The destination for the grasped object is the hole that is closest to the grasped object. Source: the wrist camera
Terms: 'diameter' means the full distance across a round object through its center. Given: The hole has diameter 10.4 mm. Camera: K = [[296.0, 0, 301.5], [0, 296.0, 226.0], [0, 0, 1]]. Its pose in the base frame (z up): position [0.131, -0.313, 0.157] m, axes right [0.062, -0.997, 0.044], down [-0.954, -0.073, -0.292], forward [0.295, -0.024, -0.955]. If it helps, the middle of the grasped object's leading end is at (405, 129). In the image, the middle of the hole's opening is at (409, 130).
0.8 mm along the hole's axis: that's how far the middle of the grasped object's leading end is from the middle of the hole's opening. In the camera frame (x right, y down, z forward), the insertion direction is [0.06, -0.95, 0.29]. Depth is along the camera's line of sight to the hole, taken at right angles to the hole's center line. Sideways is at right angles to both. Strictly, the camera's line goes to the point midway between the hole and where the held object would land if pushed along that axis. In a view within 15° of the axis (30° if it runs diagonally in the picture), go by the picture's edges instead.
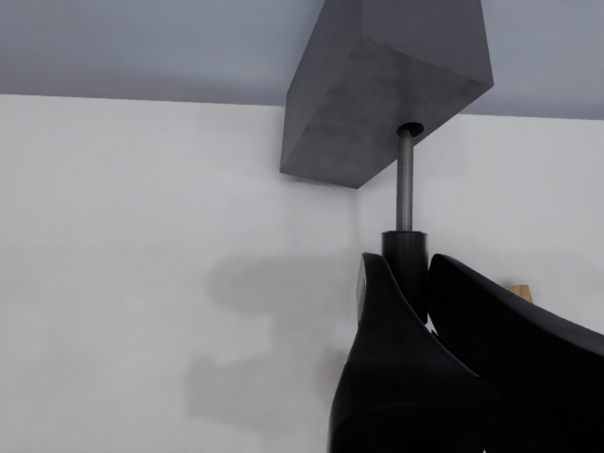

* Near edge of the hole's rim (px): (409, 122)
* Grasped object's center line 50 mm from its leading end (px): (403, 258)
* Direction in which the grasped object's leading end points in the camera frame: [0.04, -1.00, 0.07]
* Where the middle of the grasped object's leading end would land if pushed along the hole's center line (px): (405, 128)

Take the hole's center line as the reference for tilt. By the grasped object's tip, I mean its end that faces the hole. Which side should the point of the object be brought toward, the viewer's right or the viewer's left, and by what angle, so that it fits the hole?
The viewer's left, 3°

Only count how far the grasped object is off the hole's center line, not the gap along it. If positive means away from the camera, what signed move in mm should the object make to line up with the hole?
+2 mm

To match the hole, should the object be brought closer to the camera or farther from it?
Farther

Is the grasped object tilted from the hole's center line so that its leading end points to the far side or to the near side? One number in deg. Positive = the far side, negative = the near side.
-13

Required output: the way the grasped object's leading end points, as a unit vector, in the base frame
[0.97, 0.03, 0.23]

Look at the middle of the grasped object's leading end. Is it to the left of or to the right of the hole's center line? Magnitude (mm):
Left, 2 mm

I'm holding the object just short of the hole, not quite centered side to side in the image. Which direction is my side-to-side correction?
Rightward.

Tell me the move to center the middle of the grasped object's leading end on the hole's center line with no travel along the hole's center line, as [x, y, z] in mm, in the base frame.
[0.0, -2.2, -1.1]
